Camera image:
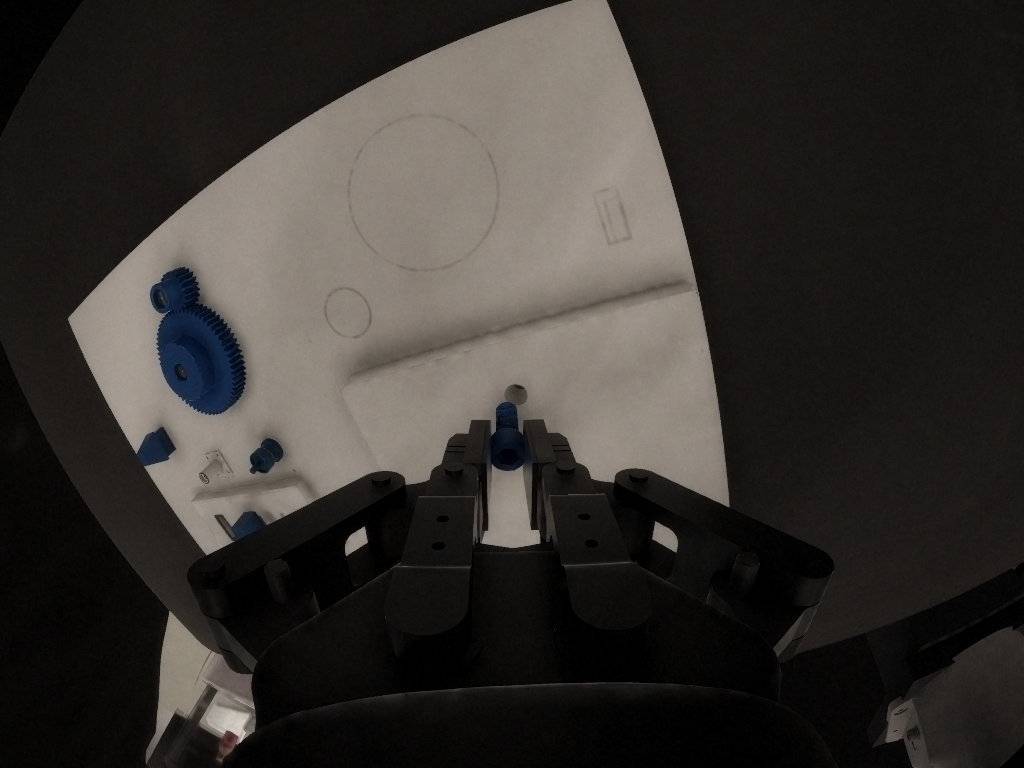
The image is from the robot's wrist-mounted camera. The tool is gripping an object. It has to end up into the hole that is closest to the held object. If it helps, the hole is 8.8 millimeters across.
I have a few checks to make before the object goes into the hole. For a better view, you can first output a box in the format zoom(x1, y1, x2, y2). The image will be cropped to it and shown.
zoom(450, 340, 570, 460)
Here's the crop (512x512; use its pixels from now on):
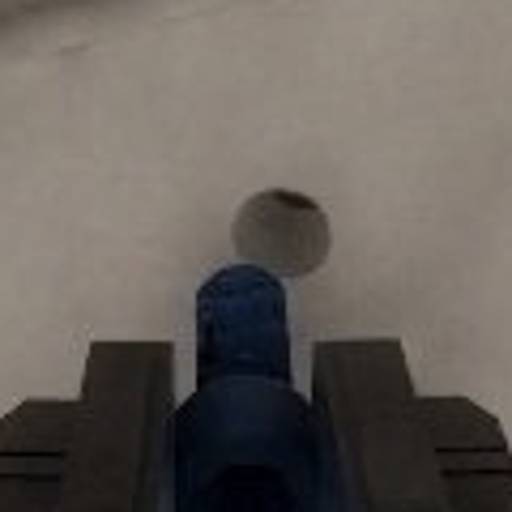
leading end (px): (240, 299)
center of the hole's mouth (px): (281, 235)
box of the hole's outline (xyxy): [232, 191, 330, 278]
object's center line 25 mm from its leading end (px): (245, 471)
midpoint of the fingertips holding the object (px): (245, 486)
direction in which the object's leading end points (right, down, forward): [-0.02, -0.50, 0.87]
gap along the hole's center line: 4.2 mm
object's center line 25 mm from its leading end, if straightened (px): (187, 454)
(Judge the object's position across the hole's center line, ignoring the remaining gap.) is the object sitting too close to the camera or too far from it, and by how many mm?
too far from the camera, 5.3 mm
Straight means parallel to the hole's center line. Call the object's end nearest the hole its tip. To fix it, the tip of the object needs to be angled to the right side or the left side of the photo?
It needs to be angled to the right side.
